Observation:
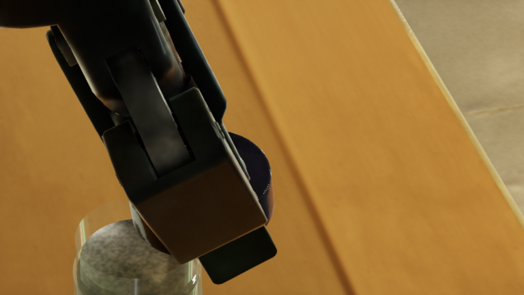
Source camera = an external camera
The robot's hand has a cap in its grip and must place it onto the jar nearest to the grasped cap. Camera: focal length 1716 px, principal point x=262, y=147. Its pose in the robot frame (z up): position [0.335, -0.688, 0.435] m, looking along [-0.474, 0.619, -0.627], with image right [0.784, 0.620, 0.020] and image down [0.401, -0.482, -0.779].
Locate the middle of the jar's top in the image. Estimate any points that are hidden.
x=136, y=256
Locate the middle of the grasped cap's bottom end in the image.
x=203, y=206
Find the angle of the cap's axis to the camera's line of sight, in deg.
45.7°
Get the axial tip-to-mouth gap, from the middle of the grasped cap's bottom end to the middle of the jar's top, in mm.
27.6 mm
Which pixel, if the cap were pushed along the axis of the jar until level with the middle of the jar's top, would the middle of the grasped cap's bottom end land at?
x=203, y=272
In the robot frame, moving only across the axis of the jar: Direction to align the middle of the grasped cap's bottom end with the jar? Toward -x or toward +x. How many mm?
-x, 21.5 mm
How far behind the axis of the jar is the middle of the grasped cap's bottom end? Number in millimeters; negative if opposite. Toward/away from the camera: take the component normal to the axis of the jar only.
-8.3
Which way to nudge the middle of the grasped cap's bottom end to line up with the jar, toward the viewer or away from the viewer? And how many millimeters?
away, 8.3 mm
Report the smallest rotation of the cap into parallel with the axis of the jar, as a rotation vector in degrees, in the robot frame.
[-7, 2, 0]
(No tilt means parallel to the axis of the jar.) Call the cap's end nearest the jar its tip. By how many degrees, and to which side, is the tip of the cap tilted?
6.1° to the right
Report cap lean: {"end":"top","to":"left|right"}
{"end":"top","to":"left"}
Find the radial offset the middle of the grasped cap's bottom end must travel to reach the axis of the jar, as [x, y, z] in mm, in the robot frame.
[-21.5, -7.9, 0.0]
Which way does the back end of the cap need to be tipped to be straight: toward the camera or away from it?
The back end needs to be tipped away from the camera.
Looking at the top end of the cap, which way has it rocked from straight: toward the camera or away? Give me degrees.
Toward the camera, 3.7°
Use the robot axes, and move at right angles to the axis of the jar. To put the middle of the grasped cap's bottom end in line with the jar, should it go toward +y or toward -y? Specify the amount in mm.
-y, 7.9 mm
